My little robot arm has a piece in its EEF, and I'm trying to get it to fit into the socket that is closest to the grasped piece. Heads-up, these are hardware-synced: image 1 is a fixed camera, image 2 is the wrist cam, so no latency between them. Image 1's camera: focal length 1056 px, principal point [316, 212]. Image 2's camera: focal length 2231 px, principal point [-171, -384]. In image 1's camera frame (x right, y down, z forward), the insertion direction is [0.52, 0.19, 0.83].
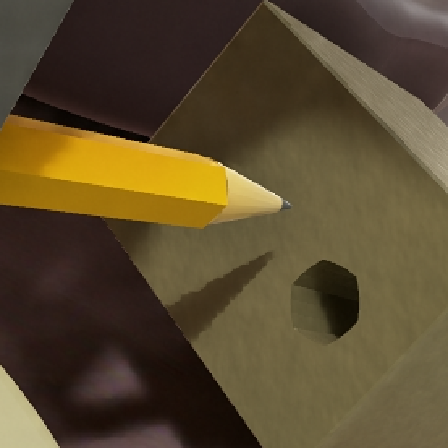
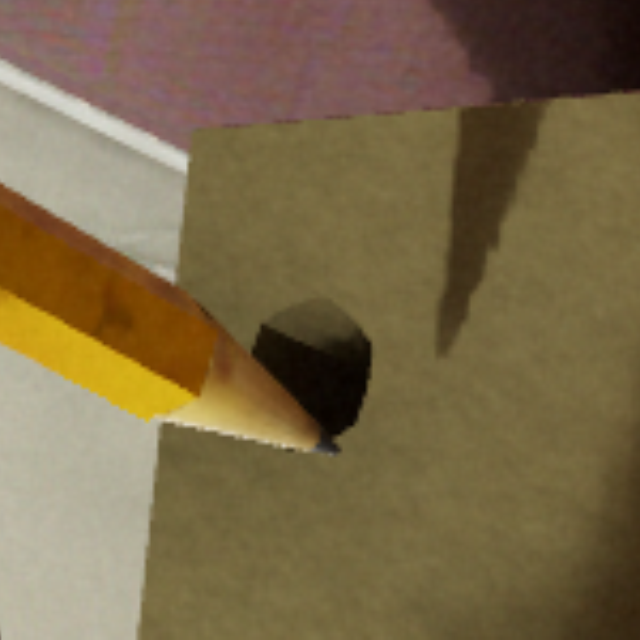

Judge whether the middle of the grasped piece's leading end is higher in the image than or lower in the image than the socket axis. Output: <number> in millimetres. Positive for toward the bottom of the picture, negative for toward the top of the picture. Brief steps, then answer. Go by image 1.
Leading end at [289, 206], socket at [324, 302]
Gap along the axis ≈ 7.9 mm
Pushed straight in, it lands at [322, 218]
Its miss has a component of 79.5 px toward the top of the picture
Scale that way ≈ 7.99 px/mm
Offset = 79.5 / 7.99 = 9.9 mm
Answer: -9.9
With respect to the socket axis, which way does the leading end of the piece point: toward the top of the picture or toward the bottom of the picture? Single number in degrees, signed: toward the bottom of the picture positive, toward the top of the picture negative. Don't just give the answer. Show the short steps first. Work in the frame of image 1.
Leading end at [289, 206]
30 mm back along its center line: [116, 177]
If it were straight, that would be at [123, 144]
The difference has a component of 33.1 px toward the bottom of the picture
At about 10.36 px/mm, that's 33.1 / 10.36 = 3.2 mm
Its rear end leans asin(3.2 / 30) = 6° that way, so its leading end points toward the top of the picture
Answer: -6
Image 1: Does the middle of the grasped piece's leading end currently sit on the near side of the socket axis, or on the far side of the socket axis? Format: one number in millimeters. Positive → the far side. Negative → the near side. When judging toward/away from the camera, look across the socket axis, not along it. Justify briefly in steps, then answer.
Image 1: leading end at [289, 206], socket at [324, 302]
Image 2: leading end at [336, 450], socket at [307, 372]
Let g be the gap along the axis, d the offset away from image 1's camera, and s the offset downward in image 1
s ≈ -9.9 mm
In image 1 it looks 6.7 mm out along the axis: 0.52 g + 0.85 d + 0.06 s = 6.7
In image 2 it looks -3.4 mm out along the axis: 0.6 g - 0.53 d + 0.61 s = -3.4
Solving: g = 7.8 mm, d = 3.8 mm
Answer: 3.8
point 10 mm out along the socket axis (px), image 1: [280, 291]
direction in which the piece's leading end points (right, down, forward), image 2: [0.71, 0.52, 0.48]
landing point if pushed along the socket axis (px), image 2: [403, 479]
